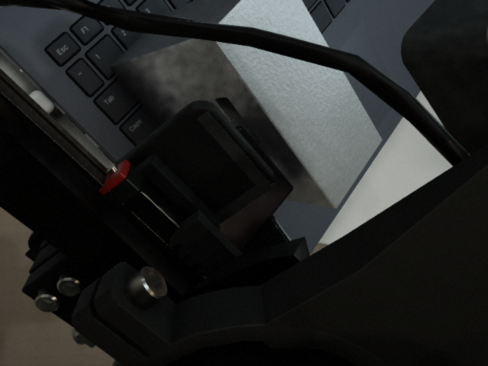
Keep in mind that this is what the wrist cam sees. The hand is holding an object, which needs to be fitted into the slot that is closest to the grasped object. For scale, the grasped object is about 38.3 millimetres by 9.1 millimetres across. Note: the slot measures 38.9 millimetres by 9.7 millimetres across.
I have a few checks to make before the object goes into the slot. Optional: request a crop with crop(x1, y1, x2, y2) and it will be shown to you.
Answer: crop(200, 30, 400, 230)
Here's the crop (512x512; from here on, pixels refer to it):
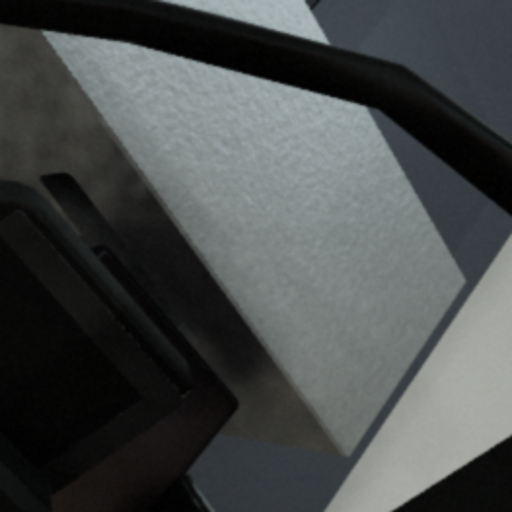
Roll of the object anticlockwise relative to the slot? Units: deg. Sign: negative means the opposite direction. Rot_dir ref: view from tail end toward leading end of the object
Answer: 6
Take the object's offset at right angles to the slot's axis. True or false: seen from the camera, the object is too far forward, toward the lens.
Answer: False
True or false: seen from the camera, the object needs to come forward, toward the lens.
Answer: True
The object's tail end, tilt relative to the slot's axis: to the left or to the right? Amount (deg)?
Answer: left, 2°
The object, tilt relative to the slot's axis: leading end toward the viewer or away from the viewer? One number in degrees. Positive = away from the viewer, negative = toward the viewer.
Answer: -3
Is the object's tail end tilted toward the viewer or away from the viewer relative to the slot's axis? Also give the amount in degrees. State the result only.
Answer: away, 3°
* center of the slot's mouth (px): x=121, y=263
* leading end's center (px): x=164, y=325
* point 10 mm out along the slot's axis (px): x=85, y=306
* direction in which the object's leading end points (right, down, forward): [0.62, -0.73, 0.29]
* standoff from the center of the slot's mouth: 3 mm
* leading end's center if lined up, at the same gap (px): x=110, y=276
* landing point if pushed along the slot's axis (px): x=174, y=311
